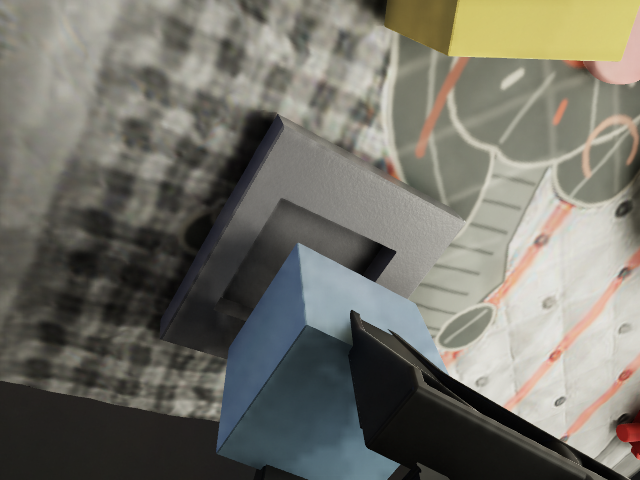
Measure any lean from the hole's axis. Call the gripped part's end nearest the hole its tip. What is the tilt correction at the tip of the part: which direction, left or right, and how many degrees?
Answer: Left, 6°
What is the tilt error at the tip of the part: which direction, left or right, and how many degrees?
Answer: Right, 6°
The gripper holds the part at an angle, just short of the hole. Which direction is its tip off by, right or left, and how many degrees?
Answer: Right, 6 degrees
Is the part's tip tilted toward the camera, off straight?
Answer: No.
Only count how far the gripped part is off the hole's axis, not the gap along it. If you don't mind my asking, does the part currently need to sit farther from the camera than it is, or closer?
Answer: closer
